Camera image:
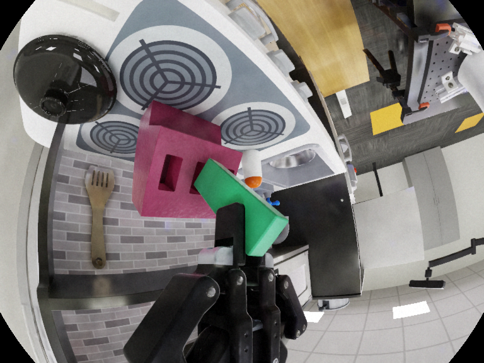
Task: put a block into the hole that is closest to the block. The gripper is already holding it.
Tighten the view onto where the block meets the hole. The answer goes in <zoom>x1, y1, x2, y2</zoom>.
<zoom>150, 100, 300, 250</zoom>
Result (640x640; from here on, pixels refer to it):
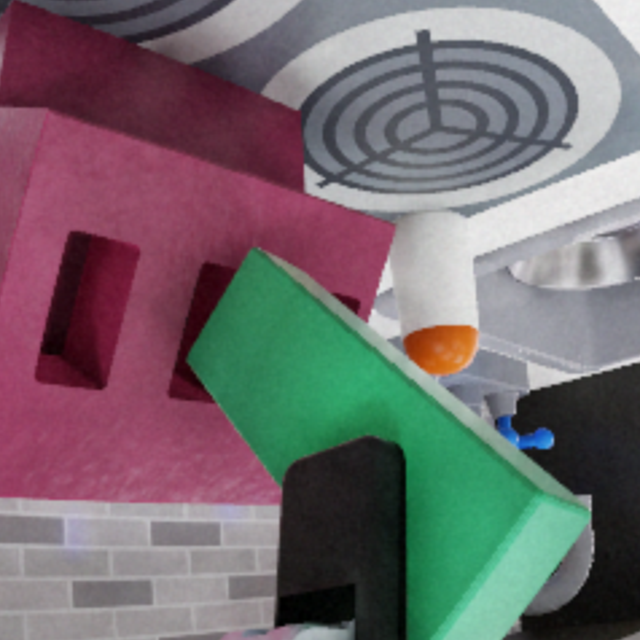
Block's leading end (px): x=243, y=314
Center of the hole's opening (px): x=215, y=335
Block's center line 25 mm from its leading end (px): x=294, y=368
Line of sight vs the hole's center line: 35 degrees
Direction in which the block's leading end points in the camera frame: [-0.52, -0.43, 0.73]
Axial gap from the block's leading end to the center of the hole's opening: 3.7 mm
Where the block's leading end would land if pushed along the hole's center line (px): x=234, y=310
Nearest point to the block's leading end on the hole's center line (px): x=224, y=339

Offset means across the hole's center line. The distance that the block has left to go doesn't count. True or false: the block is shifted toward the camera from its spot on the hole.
False

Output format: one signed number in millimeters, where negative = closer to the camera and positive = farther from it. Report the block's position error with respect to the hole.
1.8

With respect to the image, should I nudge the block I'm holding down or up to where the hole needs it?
down

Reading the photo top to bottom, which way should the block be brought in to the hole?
Toward the bottom

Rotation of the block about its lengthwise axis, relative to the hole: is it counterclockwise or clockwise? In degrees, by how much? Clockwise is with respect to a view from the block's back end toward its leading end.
11 degrees clockwise

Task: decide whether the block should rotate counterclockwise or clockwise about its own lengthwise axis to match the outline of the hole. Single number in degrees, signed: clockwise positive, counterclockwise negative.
-11

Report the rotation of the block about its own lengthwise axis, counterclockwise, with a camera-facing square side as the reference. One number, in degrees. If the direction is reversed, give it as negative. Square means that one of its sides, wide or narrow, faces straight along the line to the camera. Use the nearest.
18

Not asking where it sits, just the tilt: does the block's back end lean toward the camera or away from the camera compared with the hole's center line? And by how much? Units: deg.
5 degrees toward

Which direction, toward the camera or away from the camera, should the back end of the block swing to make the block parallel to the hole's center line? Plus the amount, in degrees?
5 degrees away

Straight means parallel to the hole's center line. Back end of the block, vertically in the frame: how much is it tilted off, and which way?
13°, down
